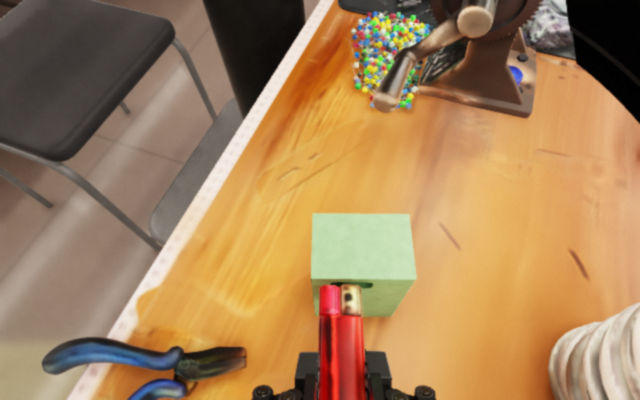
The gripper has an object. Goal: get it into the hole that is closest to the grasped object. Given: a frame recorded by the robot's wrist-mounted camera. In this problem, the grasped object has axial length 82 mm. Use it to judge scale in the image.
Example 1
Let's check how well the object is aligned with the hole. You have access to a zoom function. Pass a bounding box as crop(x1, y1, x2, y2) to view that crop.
crop(270, 230, 440, 400)
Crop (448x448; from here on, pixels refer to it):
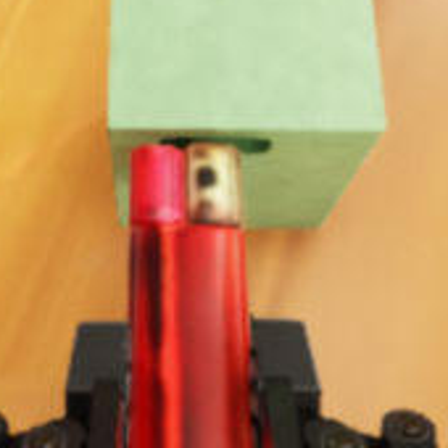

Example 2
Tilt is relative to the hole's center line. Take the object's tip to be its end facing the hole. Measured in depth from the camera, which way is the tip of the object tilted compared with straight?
Away from the camera

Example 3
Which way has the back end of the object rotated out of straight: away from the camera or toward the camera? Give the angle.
Toward the camera, 6°

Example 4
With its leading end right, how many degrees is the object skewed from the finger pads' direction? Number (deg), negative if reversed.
0

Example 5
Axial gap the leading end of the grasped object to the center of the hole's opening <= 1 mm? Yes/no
Yes
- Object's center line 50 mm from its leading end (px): (189, 439)
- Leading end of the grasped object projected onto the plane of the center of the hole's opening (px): (185, 143)
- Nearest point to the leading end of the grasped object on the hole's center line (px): (214, 151)
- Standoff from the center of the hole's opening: 1.0 mm

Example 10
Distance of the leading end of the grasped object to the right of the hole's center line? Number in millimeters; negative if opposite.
-5.7

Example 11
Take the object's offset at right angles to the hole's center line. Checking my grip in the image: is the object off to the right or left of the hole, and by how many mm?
Left, 5.7 mm
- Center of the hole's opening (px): (214, 146)
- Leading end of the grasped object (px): (185, 148)
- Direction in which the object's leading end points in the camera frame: [0.02, -0.82, 0.58]
